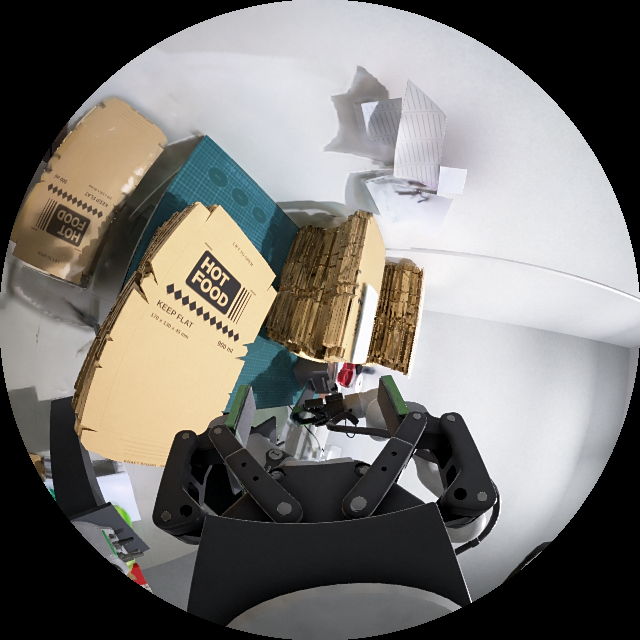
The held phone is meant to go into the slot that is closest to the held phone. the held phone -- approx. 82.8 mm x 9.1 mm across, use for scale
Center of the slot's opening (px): (313, 384)
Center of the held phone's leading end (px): (312, 384)
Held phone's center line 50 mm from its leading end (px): (307, 395)
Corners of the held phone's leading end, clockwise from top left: (309, 378), (311, 379), (315, 389), (313, 389)
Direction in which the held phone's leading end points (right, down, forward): [0.36, -0.63, 0.69]
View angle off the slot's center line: 56°
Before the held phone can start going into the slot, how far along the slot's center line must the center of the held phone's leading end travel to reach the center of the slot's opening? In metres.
Unclear from this far: roughly 0.000 to 0.063 m. A closer look would help.
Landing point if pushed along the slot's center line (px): (312, 384)
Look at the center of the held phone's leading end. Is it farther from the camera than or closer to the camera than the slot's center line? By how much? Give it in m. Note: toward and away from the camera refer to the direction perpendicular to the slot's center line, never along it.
Unclear from this view: probably between 0.010 m closer and 0.018 m farther. I'd look again from closer, or from another side.
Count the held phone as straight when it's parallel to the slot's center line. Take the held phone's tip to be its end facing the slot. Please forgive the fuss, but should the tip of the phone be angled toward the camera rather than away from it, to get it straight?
No
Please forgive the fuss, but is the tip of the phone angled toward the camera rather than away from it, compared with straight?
Yes
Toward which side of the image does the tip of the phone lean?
Right
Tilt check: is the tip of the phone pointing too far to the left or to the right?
right
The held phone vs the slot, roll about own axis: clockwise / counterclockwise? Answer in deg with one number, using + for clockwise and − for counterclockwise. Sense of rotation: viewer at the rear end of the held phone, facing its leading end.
-2
